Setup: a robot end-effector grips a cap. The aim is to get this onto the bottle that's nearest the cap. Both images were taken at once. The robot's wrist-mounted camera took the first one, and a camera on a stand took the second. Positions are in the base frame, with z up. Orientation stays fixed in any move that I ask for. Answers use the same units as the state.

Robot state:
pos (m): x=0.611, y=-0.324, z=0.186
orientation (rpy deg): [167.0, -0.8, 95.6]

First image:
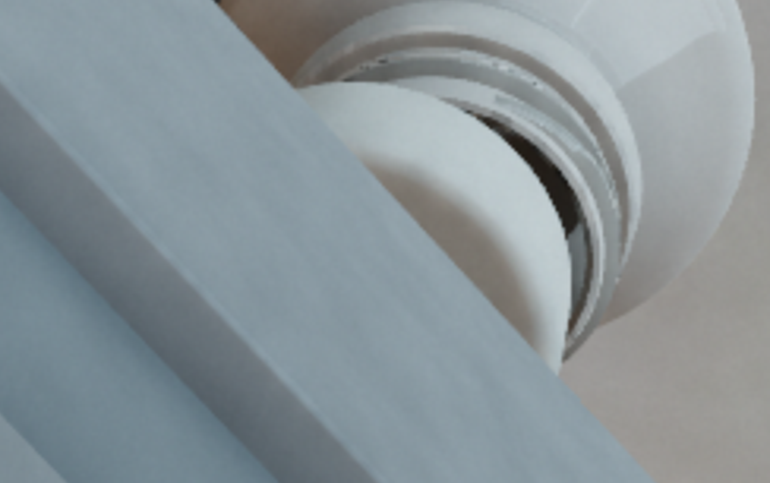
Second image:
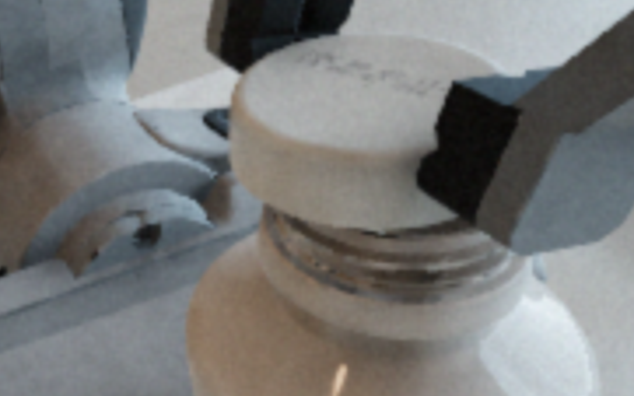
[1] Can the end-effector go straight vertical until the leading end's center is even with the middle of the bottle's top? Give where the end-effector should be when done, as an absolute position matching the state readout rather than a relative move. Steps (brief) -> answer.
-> Now at x=0.611, y=-0.324, z=0.186
Move by x=0.000, y=0.000, z=-0.003
x: 0.611 + 0.000 = 0.611
y: -0.324 + 0.000 = -0.324
z: 0.186 - 0.003 = 0.183
=> x=0.611, y=-0.324, z=0.183
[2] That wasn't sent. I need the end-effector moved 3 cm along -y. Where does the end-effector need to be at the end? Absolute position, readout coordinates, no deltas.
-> x=0.611, y=-0.354, z=0.186
